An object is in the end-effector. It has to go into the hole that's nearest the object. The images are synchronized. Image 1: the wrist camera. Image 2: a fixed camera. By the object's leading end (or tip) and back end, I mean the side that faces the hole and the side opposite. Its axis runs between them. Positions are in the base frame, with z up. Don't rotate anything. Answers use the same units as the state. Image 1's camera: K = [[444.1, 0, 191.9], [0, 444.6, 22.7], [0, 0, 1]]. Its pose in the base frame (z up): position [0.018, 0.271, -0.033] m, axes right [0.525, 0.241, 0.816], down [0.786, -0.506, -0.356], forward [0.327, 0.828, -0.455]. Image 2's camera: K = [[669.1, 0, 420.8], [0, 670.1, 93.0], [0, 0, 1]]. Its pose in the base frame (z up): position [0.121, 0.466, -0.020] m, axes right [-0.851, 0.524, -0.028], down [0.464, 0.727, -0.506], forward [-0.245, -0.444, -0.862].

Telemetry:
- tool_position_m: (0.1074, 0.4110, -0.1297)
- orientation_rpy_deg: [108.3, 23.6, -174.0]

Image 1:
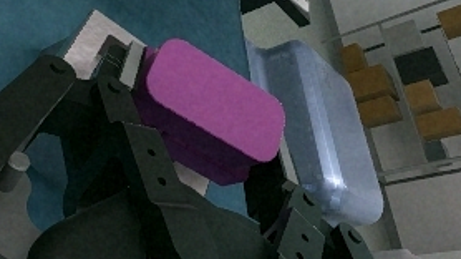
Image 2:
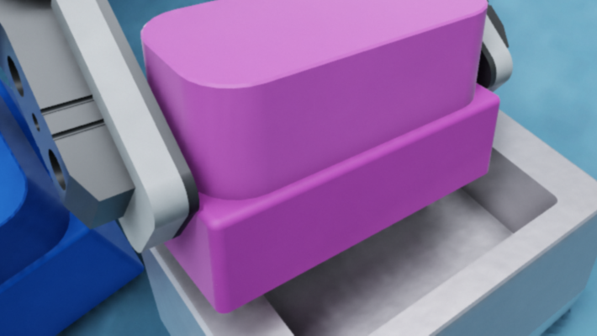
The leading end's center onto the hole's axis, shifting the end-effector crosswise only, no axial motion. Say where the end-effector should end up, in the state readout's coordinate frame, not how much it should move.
(0.0936, 0.4184, -0.1317)
